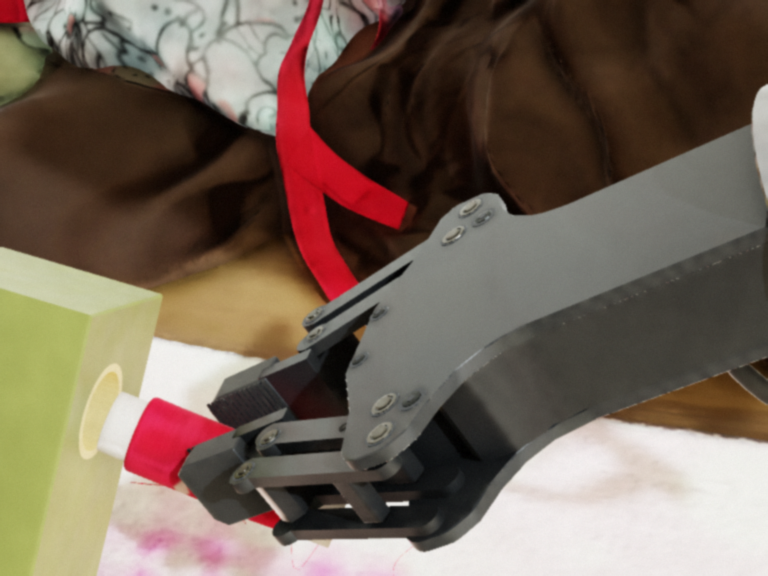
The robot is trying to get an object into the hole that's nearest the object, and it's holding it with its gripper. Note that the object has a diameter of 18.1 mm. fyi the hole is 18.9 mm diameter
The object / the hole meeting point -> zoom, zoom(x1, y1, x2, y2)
zoom(0, 156, 420, 576)
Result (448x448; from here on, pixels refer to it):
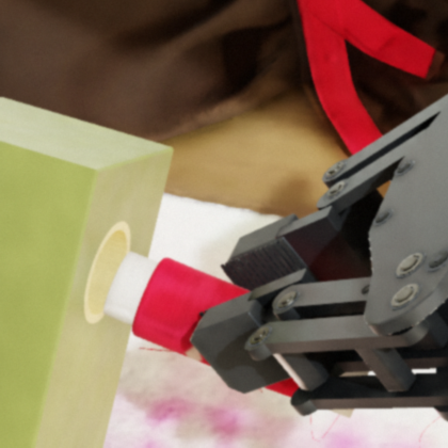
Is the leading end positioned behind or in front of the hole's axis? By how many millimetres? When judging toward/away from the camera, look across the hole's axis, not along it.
Behind, 1.2 mm
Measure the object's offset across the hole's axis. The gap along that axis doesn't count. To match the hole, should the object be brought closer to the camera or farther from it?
Closer
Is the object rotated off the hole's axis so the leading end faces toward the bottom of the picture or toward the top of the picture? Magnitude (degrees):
Up, 5 degrees
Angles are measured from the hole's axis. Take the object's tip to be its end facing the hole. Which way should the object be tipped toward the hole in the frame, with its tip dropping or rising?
dropping
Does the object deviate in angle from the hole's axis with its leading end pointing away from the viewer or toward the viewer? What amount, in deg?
Toward, 10 degrees
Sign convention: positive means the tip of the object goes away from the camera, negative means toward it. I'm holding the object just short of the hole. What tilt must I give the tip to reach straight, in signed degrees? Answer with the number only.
10
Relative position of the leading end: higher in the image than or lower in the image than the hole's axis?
Lower
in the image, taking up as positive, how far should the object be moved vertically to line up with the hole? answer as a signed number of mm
+1.5 mm
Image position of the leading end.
(116, 282)
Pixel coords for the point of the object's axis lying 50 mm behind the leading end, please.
(333, 370)
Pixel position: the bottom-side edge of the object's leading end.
(103, 314)
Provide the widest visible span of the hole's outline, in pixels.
89 px
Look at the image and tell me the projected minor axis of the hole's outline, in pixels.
28 px
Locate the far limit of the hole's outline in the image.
(120, 276)
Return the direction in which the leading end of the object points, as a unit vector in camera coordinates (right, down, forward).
[-0.93, -0.37, 0.01]
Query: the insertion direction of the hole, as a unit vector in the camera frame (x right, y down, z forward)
[-0.95, -0.27, 0.18]
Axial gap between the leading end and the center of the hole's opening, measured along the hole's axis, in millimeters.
2.2 mm
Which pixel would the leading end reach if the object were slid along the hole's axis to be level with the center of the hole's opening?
(107, 279)
